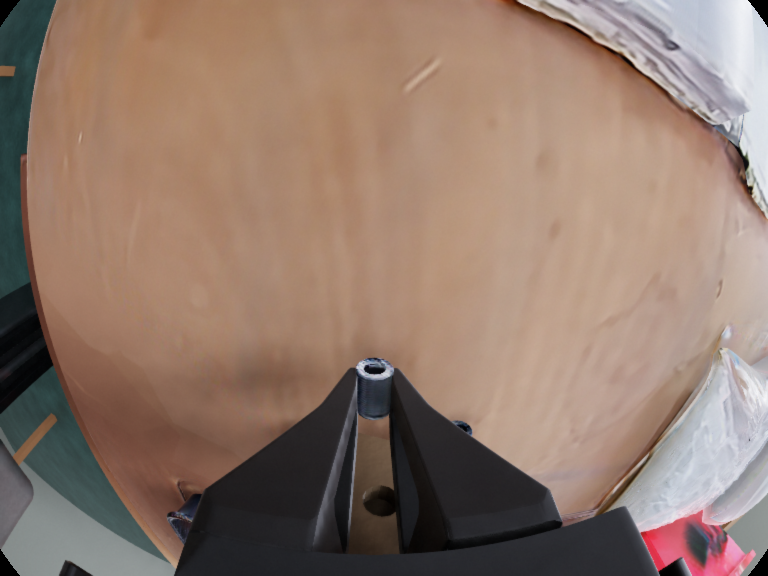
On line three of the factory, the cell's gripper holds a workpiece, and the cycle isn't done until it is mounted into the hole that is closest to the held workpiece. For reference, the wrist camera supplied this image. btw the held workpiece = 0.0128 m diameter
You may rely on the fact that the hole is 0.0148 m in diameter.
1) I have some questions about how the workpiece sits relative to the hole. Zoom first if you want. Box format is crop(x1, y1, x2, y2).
crop(200, 336, 440, 576)
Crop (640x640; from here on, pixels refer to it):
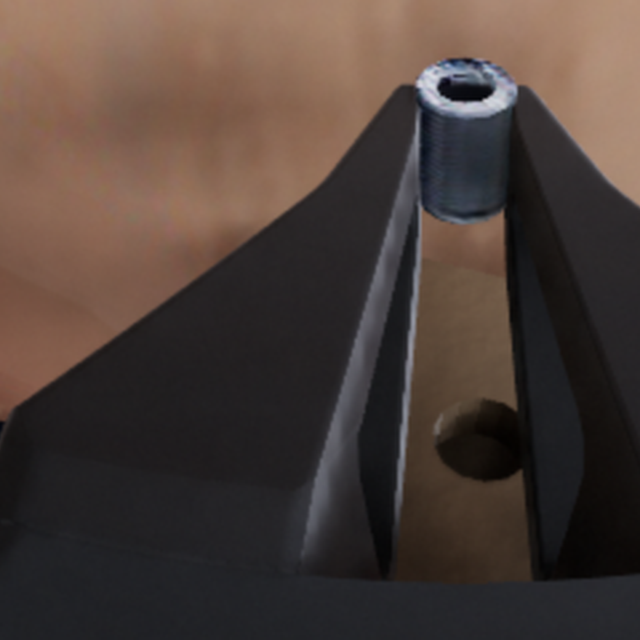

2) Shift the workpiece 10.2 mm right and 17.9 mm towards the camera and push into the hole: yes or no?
No. Tilt the workpiece's rear end 6° right, pivoting on its leading end. Then make that move, and slide it straight in.
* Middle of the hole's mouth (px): (483, 438)
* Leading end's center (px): (463, 194)
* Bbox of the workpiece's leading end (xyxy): [416, 163, 510, 227]
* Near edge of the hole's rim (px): (475, 480)
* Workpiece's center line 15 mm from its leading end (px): (465, 107)
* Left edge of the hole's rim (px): (433, 428)
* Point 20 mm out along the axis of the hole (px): (505, 364)
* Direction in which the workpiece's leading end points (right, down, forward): [-0.03, 0.93, 0.36]
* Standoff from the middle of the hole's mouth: 32.1 mm
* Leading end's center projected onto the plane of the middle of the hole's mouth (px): (437, 333)
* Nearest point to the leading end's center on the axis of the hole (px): (521, 308)
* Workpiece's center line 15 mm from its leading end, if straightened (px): (478, 108)
